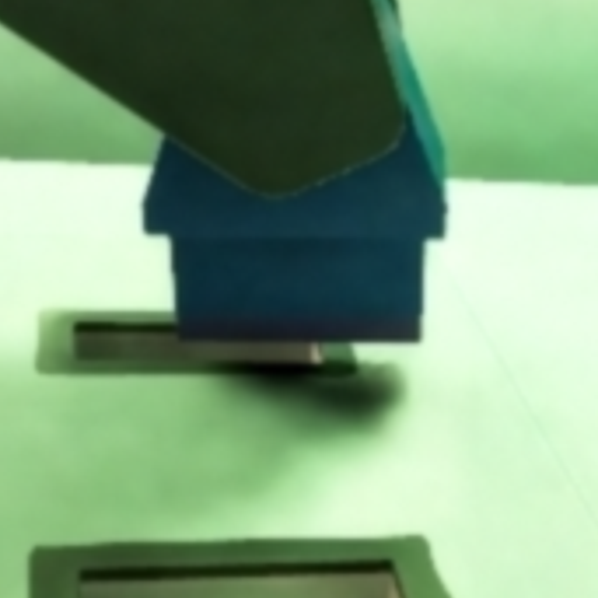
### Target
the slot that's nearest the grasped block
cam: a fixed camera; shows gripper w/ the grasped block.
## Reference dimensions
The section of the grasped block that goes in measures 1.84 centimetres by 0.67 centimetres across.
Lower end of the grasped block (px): (302, 319)
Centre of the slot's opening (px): (198, 341)
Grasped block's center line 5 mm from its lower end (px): (300, 262)
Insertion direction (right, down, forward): [-0.11, 0.85, 0.52]
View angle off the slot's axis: 66.1 degrees
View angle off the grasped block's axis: 57.7 degrees
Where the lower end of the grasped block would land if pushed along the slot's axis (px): (300, 361)
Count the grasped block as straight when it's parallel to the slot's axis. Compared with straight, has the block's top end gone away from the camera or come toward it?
Toward
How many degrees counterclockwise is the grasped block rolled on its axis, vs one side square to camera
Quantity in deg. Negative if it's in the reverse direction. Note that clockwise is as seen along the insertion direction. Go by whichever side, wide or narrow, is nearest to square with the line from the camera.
-4.3
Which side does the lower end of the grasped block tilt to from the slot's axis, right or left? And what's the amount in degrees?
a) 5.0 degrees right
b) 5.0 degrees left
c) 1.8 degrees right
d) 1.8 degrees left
a
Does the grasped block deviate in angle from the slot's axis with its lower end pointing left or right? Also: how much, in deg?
5.0 degrees right
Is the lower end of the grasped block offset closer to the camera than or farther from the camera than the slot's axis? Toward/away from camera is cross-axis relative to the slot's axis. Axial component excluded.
Closer
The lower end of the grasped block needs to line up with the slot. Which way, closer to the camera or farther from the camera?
Farther
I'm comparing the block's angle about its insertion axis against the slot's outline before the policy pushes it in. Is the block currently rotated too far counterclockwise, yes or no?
No.
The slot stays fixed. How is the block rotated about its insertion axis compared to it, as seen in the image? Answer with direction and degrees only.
clockwise 10.2 degrees
